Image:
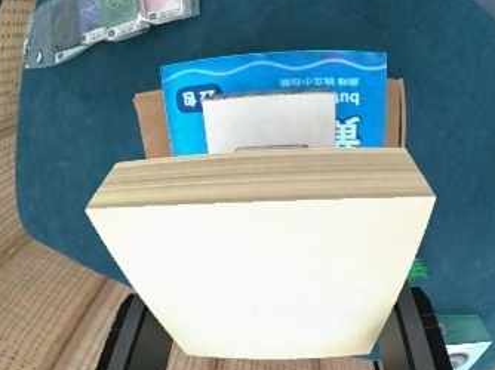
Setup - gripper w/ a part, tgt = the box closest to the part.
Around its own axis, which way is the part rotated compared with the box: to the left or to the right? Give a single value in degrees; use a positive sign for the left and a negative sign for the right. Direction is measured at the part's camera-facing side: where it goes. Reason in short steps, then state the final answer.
Across its leading end, its midline runs from x=161, y=259 to x=382, y=253
Matched to the box, that would run from x=160, y=258 to x=381, y=254
So it's rolled about 1° to the left
Answer: 1
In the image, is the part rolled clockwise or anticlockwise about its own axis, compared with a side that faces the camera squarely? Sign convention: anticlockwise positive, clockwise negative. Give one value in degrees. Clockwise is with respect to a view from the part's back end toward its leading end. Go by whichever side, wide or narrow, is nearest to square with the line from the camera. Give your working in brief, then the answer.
Across its leading end, its midline runs from x=161, y=259 to x=382, y=253
Square to the camera, that would run from x=157, y=250 to x=378, y=263
So it's rolled about 8° anticlockwise
Answer: 8
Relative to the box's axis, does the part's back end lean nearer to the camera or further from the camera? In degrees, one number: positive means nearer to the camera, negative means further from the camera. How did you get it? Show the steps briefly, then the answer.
Leading end at x=267, y=258
10 mm back along its center line: x=266, y=286
If it were straight, that would be at x=265, y=280
The difference has a component of 6.2 px further from the camera
At about 2.67 px/mm, that's 6.2 / 2.67 = 2.3 mm
Its back end leans asin(2.3 / 10) = 13° that way, so its leading end points nearer to the camera
Answer: -13
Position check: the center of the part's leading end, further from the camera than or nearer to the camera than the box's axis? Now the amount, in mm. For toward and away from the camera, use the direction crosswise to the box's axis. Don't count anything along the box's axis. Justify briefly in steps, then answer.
Leading end at x=267, y=258, box at x=273, y=195
Gap along the axis ≈ 75.3 mm
Pushed straight on, it lands at x=276, y=173
Its miss has a component of 22.3 px nearer to the camera
Scale that way ≈ 1.72 px/mm
Offset = 22.3 / 1.72 = 13.0 mm
Answer: 13.0 mm nearer
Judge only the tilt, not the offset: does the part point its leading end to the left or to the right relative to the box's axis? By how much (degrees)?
2° left
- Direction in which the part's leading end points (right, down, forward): [0.03, -0.65, 0.76]
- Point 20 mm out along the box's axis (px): x=272, y=212
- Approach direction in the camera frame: [0.04, -0.46, 0.89]
